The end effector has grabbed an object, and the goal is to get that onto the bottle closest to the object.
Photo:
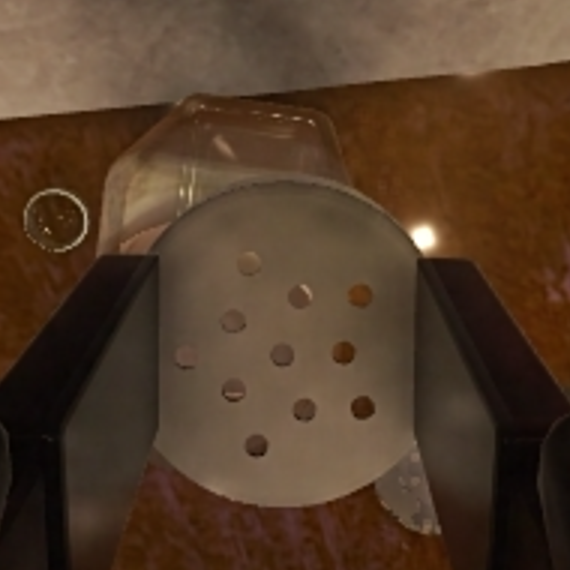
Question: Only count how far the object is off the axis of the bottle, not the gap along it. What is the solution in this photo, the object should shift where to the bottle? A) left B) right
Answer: A
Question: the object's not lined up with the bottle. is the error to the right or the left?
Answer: to the right
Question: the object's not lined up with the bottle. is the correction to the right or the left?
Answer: to the left
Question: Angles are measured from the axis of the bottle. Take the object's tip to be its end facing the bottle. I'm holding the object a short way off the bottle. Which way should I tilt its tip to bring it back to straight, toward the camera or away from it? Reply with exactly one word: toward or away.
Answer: toward
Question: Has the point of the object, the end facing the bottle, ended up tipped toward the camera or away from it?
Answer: Away from it
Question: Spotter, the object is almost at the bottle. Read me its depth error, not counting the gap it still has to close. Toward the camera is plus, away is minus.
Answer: +6.7 mm
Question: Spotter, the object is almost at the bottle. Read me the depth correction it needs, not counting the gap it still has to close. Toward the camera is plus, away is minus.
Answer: -6.7 mm
